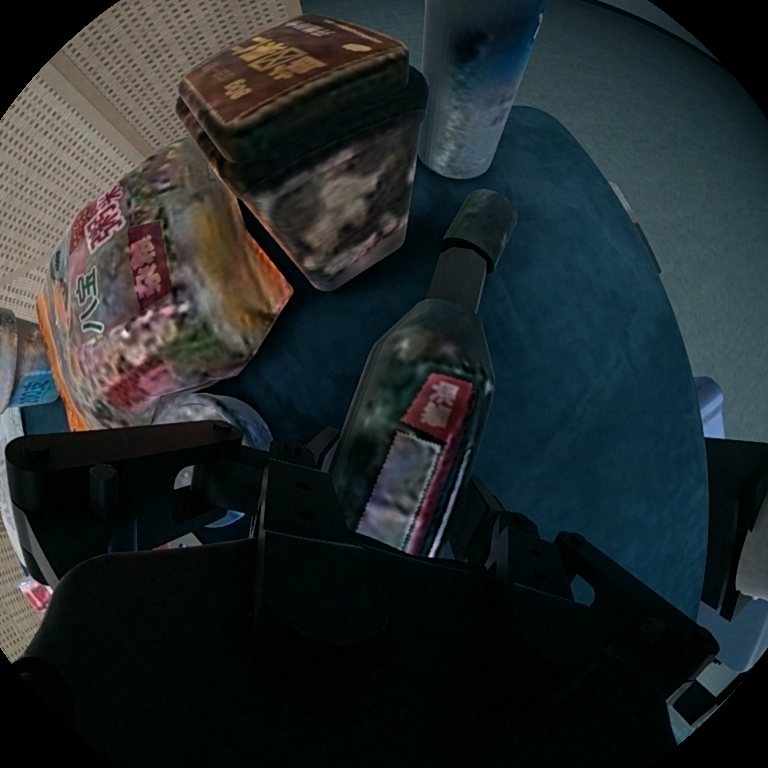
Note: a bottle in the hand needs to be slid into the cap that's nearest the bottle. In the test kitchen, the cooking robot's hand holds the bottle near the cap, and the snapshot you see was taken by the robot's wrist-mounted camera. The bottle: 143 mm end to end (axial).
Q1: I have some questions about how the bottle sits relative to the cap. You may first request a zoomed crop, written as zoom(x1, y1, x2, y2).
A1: zoom(340, 210, 580, 450)
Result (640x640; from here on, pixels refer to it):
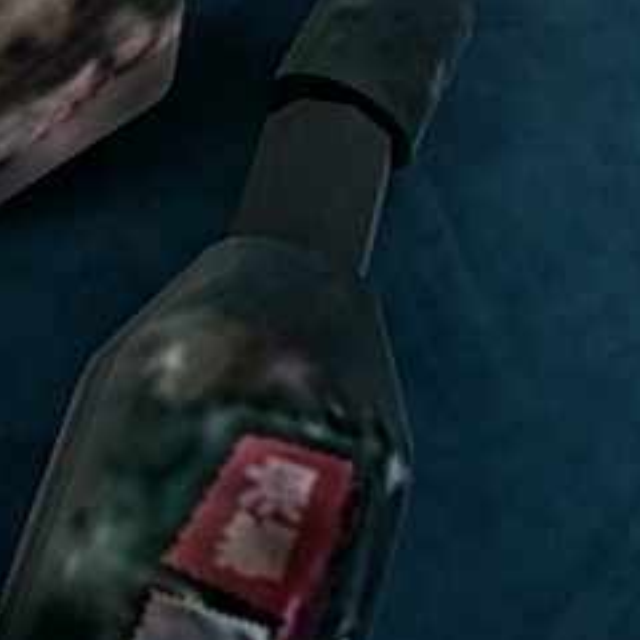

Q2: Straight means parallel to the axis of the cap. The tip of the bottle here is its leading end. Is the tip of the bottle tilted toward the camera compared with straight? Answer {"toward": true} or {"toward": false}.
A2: {"toward": false}

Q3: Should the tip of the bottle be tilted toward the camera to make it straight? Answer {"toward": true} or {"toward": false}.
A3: {"toward": true}

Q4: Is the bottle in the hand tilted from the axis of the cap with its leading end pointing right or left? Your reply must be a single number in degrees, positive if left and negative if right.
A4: 10

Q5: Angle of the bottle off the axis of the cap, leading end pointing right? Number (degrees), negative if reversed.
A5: -10
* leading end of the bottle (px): (329, 141)
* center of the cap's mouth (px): (338, 125)
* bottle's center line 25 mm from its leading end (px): (294, 264)
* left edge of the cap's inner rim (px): (277, 92)
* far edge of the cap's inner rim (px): (324, 151)
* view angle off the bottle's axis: 53 degrees
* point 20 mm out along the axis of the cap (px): (289, 217)
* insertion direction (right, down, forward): [0.48, -0.87, 0.03]
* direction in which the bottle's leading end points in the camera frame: [0.32, -0.92, 0.21]
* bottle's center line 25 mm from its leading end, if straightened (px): (264, 262)
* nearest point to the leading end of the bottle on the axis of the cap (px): (326, 147)
